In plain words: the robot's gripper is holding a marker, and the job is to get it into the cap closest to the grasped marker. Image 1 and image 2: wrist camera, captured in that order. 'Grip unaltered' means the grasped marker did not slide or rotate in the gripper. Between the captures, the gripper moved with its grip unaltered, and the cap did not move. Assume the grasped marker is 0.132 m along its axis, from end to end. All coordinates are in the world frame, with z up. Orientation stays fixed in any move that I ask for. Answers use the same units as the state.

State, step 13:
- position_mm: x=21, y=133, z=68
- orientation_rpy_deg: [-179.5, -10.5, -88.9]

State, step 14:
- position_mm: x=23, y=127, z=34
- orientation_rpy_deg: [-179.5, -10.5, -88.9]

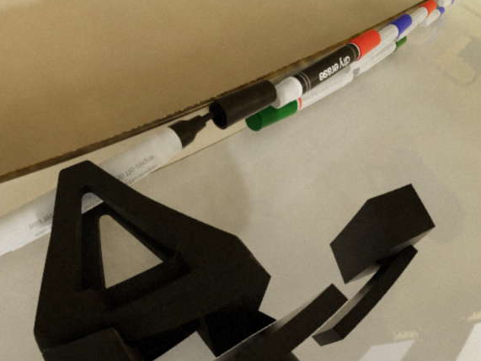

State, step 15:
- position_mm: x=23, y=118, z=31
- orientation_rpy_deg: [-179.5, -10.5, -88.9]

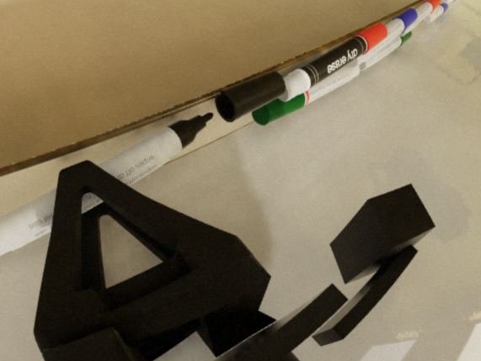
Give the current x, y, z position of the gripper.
x=23, y=118, z=31
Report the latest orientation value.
[-179.5, -10.5, -88.9]
